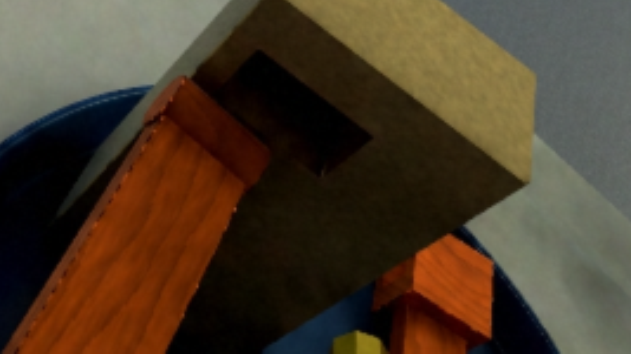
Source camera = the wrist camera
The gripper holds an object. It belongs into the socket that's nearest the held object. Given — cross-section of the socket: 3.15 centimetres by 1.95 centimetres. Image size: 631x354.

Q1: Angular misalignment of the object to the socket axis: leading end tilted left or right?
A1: Right
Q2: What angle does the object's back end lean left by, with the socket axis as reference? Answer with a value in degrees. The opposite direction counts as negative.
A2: 2.3
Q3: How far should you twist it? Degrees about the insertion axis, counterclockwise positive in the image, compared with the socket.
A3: +6.3
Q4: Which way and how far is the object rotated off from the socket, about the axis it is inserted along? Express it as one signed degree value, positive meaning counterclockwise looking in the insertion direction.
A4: -6.3°
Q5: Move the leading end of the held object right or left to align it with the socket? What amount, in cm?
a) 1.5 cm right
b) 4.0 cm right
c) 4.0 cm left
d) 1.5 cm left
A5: a
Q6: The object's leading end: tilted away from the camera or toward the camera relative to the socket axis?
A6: Toward
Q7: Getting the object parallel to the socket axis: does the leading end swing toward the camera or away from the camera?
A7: Away
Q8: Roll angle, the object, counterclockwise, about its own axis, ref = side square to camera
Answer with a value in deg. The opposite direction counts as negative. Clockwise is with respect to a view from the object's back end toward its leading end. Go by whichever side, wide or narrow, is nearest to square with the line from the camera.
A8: -18.0
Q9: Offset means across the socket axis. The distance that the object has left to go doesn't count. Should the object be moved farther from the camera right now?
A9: No
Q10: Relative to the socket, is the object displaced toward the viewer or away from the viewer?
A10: Away from the viewer
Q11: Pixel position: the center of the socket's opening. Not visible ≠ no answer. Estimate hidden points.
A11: (290, 115)
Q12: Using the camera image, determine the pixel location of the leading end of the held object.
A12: (219, 114)
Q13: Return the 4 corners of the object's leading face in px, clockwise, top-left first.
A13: (167, 83), (186, 69), (272, 145), (250, 156)
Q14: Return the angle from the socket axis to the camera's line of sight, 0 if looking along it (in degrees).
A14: 44.2°
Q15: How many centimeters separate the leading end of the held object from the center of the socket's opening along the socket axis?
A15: 0.2 cm
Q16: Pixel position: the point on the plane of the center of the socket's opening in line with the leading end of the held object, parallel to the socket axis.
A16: (222, 107)
